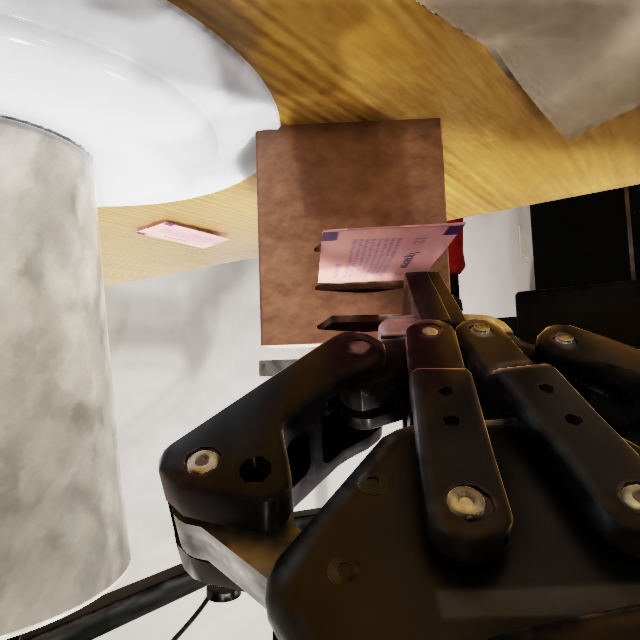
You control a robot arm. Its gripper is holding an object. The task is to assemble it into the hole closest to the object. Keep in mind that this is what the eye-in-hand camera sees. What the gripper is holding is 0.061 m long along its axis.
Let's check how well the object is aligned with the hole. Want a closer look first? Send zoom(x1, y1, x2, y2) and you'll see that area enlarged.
zoom(270, 150, 490, 370)
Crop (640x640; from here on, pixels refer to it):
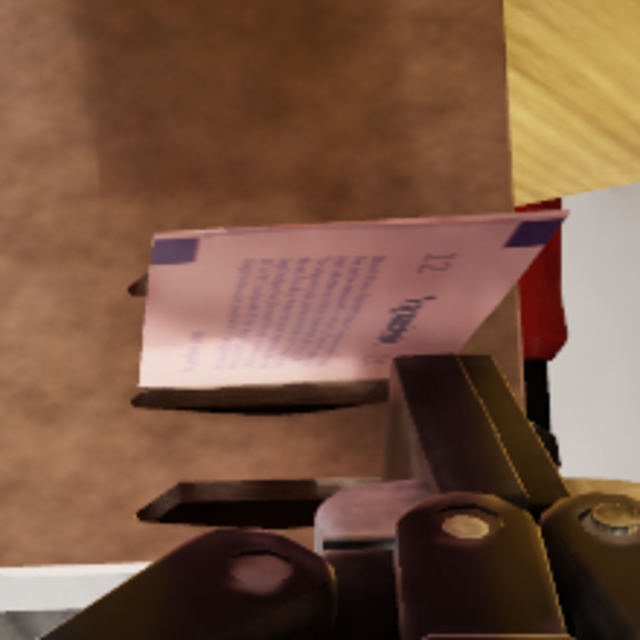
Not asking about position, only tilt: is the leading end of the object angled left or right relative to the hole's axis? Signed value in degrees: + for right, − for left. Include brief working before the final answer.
Leading end at (289, 381)
50 mm back along its center line: (347, 262)
If it were straight, that would be at (331, 293)
The difference has a component of 16.3 px right
At about 11.89 px/mm, that's 16.3 / 11.89 = 1.4 mm
Its tail end leans asin(1.4 / 50) = 2° that way, so its leading end points left
=> -2
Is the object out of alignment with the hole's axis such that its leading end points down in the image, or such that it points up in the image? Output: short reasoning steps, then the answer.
Leading end at (289, 381)
50 mm back along its center line: (347, 262)
If it were straight, that would be at (331, 293)
The difference has a component of 31.0 px up in the image
At about 11.7 px/mm, that's 31.0 / 11.7 = 2.6 mm
Its tail end leans asin(2.6 / 50) = 3° that way, so its leading end points down in the image
=> Down
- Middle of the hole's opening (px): (288, 390)
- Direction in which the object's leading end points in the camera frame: [0.00, 0.13, 0.99]
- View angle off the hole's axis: 9 degrees
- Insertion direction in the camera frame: [0.03, 0.07, 1.00]
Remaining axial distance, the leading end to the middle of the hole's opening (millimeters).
Can't tell exactly from nearly end-on: roughly 0 to 19 mm. A look from the side would settle it.
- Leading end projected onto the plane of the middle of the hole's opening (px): (284, 390)
